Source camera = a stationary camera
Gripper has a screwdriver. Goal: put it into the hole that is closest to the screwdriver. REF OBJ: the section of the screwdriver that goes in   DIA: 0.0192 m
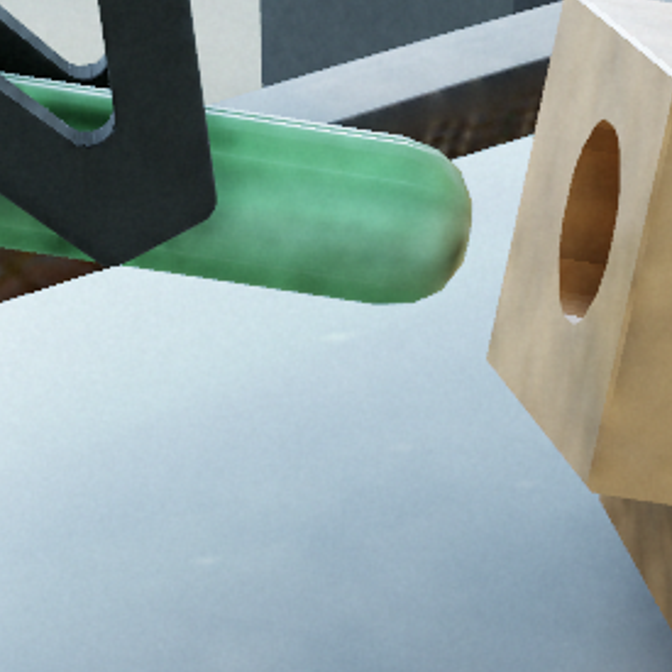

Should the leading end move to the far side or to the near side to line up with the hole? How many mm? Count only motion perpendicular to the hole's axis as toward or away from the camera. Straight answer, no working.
Near side, 0.8 mm

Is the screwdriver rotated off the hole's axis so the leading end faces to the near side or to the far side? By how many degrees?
Near side, 4 degrees

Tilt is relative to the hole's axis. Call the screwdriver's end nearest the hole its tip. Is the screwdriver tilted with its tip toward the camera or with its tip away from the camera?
It's tilted 4° with its tip toward the camera.
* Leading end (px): (468, 233)
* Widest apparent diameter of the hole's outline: 205 px
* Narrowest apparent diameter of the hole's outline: 52 px
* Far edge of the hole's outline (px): (563, 217)
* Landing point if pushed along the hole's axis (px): (581, 252)
